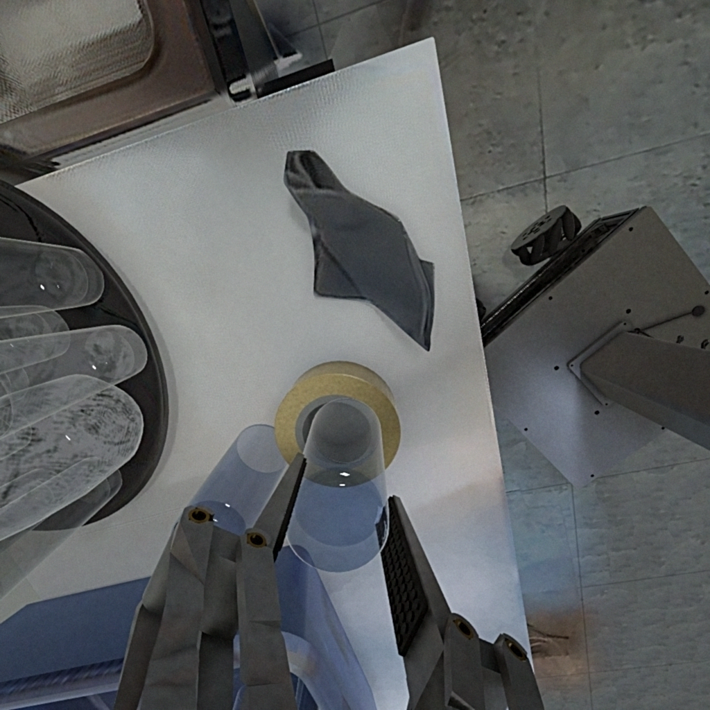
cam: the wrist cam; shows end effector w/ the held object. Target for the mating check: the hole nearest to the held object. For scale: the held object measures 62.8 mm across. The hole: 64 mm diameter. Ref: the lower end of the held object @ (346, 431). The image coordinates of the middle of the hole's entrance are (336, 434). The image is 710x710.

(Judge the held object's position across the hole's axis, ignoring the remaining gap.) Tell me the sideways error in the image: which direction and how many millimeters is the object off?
Right, 7.9 mm
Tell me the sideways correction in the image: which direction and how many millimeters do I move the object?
Left, 7.9 mm
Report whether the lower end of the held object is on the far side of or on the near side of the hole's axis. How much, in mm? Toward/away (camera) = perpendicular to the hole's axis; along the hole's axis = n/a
near side, 7.0 mm
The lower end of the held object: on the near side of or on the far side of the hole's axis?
near side
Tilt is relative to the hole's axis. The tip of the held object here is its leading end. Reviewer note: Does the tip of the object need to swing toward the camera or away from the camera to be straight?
The tip needs to swing 7° toward the camera.
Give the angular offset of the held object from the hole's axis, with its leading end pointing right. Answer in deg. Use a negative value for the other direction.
-1
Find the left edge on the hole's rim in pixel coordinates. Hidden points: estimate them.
(302, 427)
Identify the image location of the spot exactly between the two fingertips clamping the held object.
(341, 490)
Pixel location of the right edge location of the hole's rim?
(371, 440)
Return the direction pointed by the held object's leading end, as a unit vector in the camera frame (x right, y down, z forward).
[0.01, -0.15, 0.99]
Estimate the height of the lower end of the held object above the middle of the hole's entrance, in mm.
3.8 mm
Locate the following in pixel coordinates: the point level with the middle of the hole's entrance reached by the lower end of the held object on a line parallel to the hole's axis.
(346, 429)
